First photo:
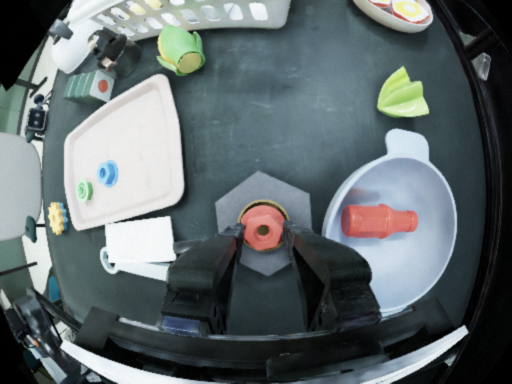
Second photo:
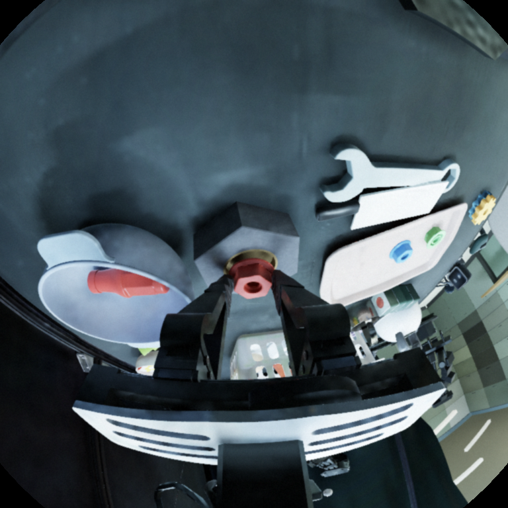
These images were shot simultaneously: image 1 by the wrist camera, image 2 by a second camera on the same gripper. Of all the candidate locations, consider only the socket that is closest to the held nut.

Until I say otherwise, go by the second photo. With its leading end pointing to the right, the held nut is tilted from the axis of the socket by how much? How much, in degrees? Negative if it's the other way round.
6.9
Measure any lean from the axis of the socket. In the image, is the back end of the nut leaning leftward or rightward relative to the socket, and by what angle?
Leftward, 6.9°
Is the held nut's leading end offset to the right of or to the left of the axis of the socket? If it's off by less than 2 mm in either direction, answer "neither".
neither
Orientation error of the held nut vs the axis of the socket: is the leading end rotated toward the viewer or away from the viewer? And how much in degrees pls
Away, 8.6°
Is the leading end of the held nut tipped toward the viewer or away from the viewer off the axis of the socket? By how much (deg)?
Away, 8.6°
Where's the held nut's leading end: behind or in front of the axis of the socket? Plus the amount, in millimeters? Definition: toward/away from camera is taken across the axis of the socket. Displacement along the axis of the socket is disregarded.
0 mm
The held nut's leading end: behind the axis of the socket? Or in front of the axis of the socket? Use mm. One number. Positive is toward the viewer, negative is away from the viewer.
0
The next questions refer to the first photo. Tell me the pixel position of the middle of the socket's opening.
(263, 226)
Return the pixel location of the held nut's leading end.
(262, 227)
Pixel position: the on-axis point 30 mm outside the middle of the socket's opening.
(258, 235)
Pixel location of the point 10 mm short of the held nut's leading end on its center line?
(263, 232)
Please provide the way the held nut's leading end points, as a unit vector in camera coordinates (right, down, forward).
[0.01, -0.16, 0.99]
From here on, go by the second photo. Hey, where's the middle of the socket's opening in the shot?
(250, 268)
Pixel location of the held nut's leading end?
(252, 274)
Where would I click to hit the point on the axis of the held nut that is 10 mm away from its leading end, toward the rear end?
(252, 284)
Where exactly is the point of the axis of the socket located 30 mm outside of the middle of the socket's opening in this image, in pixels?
(258, 302)
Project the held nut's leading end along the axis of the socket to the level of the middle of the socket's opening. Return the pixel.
(250, 268)
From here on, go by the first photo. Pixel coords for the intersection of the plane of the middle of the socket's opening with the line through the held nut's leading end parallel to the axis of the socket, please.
(263, 225)
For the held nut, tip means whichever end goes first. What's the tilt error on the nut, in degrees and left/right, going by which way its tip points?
7.8° left
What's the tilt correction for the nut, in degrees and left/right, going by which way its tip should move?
7.8° right
